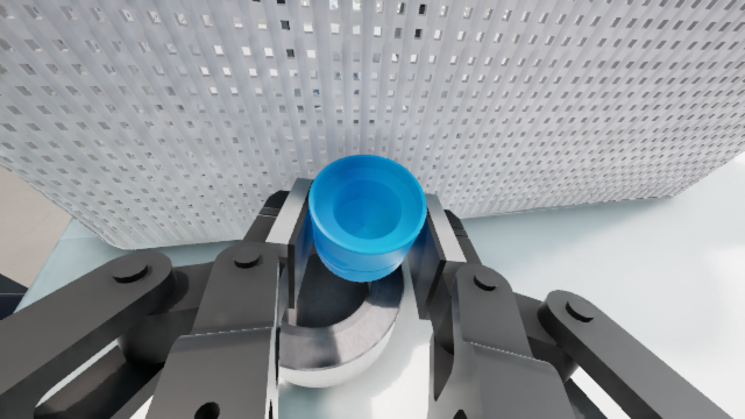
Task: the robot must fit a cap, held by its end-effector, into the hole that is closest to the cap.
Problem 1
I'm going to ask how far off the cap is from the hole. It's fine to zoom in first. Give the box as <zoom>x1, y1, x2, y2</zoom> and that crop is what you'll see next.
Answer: <zoom>190, 70, 510, 390</zoom>
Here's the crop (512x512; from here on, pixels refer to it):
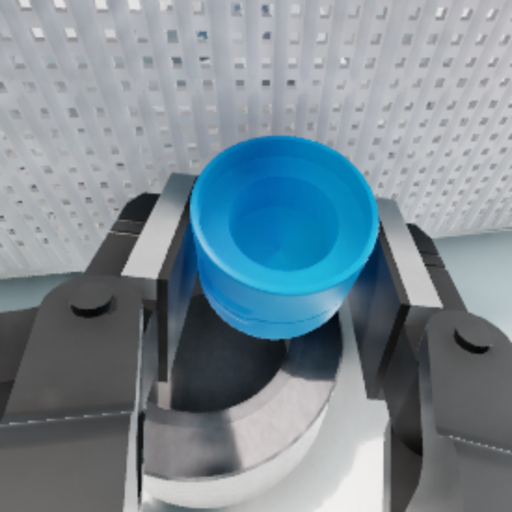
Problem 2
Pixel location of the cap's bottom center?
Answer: (275,268)
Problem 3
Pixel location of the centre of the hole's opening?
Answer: (208,327)
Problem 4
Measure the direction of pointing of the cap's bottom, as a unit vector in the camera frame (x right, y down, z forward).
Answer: [-0.12, 0.54, 0.84]
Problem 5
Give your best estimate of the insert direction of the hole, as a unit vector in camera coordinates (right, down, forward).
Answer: [-0.07, 0.64, 0.77]
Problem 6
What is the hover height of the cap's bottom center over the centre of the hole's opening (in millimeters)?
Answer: 3.2 mm
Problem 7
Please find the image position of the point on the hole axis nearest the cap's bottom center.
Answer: (207,320)
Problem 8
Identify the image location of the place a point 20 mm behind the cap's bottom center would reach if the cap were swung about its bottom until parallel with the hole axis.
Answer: (280,208)
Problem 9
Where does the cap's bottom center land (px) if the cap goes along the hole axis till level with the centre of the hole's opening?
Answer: (275,276)
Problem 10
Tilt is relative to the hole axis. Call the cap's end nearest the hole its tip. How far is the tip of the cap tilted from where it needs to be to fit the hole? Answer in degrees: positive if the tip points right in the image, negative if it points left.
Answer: -2°
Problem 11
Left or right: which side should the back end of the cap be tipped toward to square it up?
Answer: Left
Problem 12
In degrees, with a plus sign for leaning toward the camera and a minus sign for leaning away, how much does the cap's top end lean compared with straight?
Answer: +7°
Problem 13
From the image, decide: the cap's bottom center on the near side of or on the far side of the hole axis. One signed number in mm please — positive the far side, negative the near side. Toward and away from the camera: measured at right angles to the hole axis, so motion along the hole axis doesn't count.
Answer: +11.9
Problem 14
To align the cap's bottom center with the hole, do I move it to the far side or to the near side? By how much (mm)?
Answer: near side, 11.9 mm
